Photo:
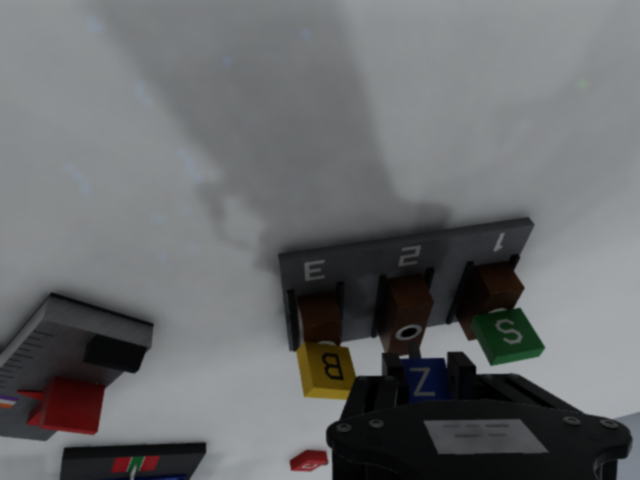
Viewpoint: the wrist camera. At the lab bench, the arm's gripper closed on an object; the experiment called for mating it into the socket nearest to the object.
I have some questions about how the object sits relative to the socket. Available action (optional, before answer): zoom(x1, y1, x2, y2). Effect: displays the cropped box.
zoom(370, 300, 480, 410)
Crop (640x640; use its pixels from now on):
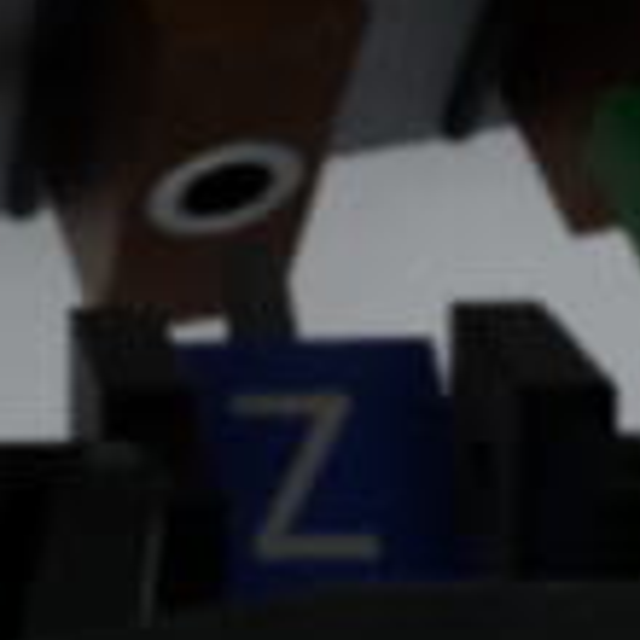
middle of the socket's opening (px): [225, 189]
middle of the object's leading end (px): [246, 250]
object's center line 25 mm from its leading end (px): [298, 523]
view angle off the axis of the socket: 62°
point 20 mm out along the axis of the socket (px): [306, 395]
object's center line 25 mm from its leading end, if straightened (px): [351, 520]
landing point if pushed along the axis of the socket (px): [227, 200]
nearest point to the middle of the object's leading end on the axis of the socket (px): [244, 238]
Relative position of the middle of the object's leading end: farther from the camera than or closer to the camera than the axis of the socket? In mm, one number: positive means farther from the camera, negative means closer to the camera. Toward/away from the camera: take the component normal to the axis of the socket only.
2.1
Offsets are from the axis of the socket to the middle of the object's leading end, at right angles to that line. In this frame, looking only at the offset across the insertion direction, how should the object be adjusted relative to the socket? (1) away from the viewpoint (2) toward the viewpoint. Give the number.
2
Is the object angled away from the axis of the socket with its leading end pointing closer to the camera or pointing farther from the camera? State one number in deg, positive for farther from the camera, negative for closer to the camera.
4
